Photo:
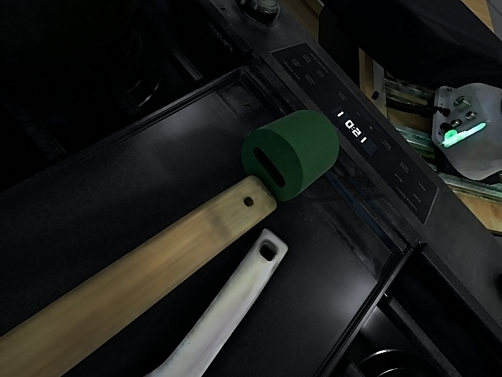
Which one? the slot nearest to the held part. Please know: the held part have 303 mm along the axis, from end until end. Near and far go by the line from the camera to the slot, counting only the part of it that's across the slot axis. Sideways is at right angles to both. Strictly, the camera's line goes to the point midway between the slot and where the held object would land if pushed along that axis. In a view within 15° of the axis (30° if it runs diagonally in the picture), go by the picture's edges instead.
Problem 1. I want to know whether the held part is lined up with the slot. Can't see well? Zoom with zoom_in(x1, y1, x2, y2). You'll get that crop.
zoom_in(100, 100, 300, 300)
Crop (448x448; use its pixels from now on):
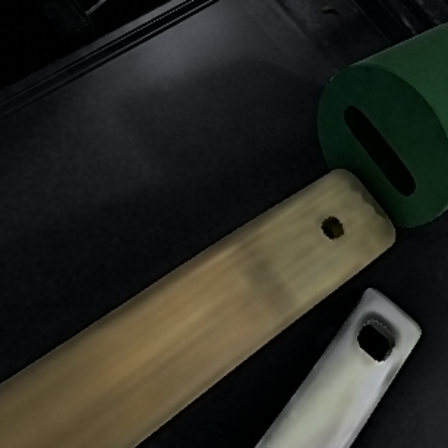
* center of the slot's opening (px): (379, 150)
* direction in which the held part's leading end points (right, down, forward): [0.65, -0.44, 0.63]
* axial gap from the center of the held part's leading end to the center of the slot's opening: 1.8 mm
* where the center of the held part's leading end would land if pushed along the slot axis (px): (373, 199)

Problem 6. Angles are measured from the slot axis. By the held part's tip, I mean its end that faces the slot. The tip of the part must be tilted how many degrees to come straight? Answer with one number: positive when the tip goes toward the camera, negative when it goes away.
+1.5°

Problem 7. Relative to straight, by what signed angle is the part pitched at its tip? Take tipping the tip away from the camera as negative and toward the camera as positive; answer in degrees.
-1.5°

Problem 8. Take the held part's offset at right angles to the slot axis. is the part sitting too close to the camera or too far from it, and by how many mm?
too far from the camera, 13.1 mm

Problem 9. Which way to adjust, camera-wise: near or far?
Near.

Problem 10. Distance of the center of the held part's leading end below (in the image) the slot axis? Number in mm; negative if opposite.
+10.3

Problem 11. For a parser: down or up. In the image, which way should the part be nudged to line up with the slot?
up
